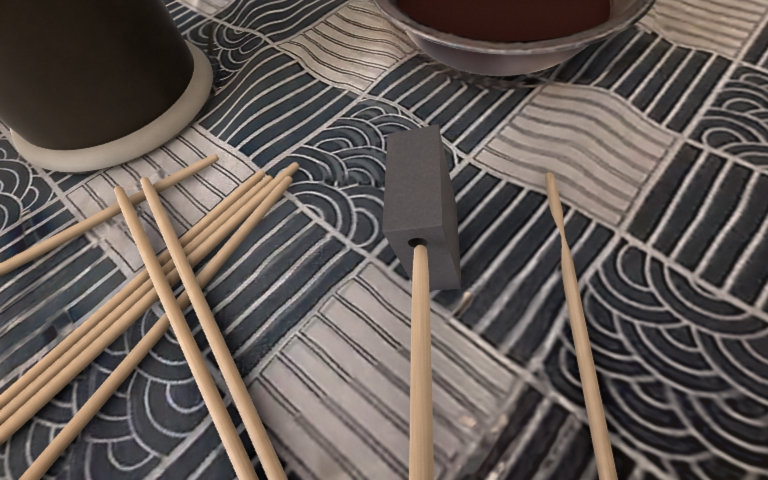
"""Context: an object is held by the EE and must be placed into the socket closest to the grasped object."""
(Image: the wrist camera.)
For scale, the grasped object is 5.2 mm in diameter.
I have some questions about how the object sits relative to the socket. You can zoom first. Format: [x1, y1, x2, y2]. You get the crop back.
[370, 230, 470, 330]
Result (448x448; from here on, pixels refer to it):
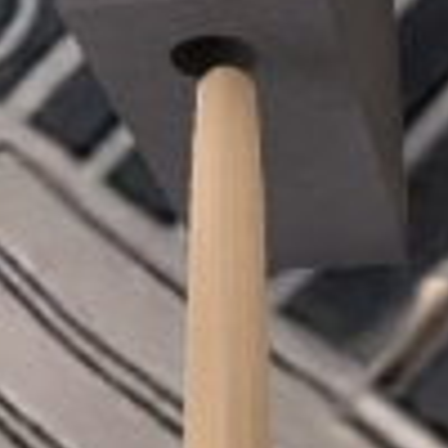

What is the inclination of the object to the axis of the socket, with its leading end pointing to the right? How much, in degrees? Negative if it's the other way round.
0

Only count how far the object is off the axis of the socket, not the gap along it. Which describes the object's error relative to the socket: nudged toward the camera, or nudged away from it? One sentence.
It's nudged toward the camera.

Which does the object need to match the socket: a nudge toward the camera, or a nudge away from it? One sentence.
It needs a nudge away from the camera.

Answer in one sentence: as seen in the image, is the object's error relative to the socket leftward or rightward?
Its error is rightward.

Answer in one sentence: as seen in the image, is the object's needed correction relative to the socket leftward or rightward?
Its needed correction is leftward.

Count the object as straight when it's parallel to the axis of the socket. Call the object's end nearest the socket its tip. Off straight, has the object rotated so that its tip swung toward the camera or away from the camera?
Away from the camera

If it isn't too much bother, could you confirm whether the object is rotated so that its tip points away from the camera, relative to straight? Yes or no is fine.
Yes
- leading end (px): x=226, y=79
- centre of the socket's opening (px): x=213, y=57
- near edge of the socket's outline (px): x=213, y=35
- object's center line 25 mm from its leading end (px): x=227, y=397
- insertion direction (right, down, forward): [0.04, -0.87, 0.49]
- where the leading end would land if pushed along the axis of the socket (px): x=226, y=43
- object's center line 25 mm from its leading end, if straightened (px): x=227, y=430
